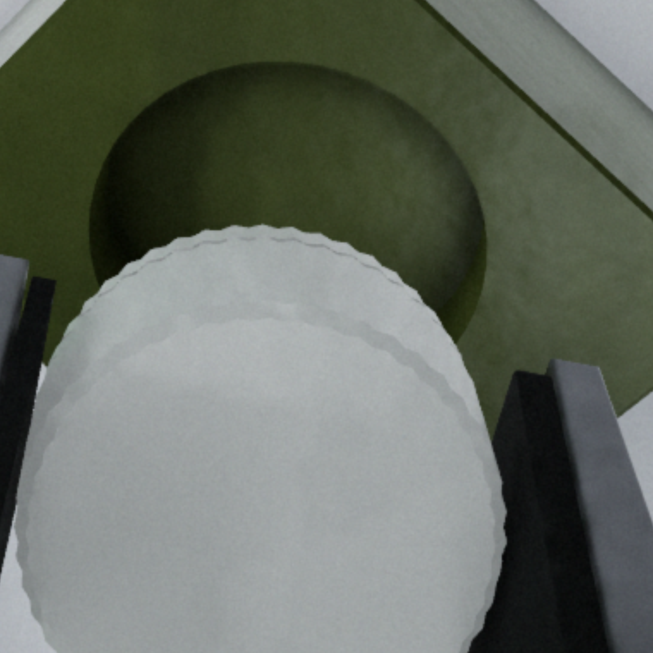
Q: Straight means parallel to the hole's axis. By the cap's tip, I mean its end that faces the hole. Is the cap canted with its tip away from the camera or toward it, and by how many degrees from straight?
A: Tip away from the camera, 10°

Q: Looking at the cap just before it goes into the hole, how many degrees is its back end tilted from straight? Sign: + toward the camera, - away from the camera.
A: +10°

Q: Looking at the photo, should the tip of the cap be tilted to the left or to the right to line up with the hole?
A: To the right.
